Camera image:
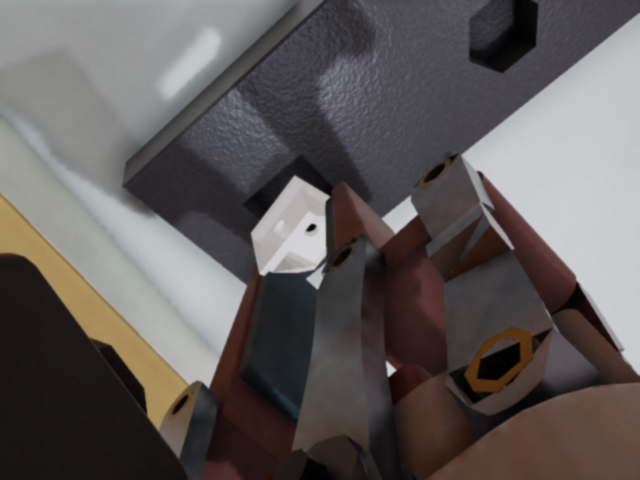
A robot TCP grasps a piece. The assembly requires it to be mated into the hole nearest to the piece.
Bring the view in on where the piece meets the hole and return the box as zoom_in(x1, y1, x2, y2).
zoom_in(220, 110, 410, 300)
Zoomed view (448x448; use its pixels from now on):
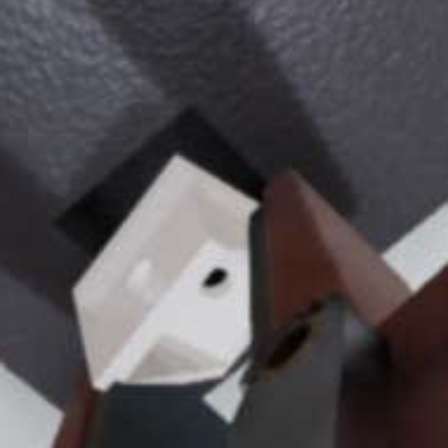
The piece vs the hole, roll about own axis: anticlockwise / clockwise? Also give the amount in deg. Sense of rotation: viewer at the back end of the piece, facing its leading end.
13 degrees anticlockwise
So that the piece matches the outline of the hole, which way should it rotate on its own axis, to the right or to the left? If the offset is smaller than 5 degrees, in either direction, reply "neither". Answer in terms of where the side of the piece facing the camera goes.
Right
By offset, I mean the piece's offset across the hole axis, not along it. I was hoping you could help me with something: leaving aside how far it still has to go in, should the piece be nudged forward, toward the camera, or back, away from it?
forward
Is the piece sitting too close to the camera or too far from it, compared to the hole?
Too far
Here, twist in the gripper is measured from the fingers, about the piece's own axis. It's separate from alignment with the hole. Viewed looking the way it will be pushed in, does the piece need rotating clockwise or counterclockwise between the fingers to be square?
clockwise
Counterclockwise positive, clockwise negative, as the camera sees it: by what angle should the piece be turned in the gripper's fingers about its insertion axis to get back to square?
-9°
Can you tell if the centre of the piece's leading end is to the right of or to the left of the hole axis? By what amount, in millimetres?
0.0 mm
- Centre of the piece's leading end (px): (197, 265)
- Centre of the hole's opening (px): (182, 223)
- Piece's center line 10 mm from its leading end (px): (214, 309)
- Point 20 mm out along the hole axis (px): (214, 312)
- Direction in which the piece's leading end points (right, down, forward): [-0.21, -0.53, 0.82]
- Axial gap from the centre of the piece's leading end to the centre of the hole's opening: 4.5 mm
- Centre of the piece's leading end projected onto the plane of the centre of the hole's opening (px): (191, 246)
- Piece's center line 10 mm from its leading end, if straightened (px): (214, 309)
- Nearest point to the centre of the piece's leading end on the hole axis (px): (189, 241)
